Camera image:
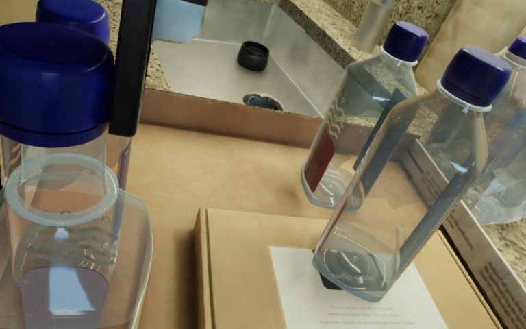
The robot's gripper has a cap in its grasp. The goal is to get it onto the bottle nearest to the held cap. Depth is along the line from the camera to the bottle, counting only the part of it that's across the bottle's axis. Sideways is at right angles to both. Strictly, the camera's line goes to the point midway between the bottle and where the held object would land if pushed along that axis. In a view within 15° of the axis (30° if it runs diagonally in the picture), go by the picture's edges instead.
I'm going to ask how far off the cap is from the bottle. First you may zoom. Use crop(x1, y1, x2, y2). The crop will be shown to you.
crop(0, 0, 240, 240)
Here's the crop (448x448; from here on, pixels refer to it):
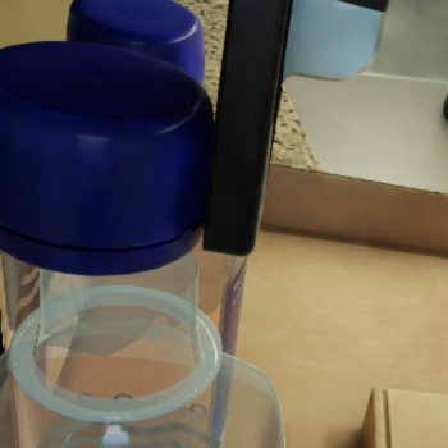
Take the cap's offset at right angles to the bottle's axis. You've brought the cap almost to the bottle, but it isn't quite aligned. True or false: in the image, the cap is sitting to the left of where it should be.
True
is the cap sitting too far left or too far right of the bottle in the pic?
too far left
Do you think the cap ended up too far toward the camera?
Yes
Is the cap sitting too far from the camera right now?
No
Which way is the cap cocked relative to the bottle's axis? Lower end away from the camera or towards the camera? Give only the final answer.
Towards
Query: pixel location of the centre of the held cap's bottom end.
x=96, y=220
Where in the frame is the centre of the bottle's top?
x=121, y=262
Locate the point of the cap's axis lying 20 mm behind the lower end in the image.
x=98, y=93
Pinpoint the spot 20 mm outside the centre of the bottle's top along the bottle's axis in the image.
x=123, y=153
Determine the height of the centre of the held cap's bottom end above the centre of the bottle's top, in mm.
9.7 mm
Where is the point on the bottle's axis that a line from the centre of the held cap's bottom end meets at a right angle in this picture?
x=122, y=212
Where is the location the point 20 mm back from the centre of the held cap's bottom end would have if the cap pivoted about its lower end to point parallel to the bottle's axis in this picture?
x=95, y=97
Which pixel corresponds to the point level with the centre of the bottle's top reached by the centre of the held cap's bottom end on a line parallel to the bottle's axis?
x=97, y=272
